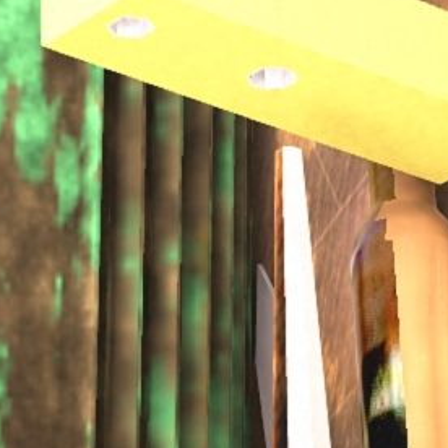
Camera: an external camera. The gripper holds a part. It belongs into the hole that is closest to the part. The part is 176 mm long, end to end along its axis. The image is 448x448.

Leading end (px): [288, 152]
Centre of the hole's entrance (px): [272, 78]
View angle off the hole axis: 63°
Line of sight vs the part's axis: 65°
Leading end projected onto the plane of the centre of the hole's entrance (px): [285, 76]
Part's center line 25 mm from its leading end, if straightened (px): [293, 259]
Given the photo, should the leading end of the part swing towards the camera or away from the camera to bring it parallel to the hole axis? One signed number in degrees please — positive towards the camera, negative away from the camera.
0
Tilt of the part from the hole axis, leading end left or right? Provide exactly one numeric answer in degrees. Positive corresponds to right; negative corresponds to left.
0
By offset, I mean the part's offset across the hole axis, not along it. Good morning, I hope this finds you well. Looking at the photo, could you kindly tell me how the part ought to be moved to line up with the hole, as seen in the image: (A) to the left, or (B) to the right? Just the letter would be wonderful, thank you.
A
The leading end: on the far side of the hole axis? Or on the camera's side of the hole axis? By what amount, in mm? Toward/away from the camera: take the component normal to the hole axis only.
0.5 mm to the camera's side
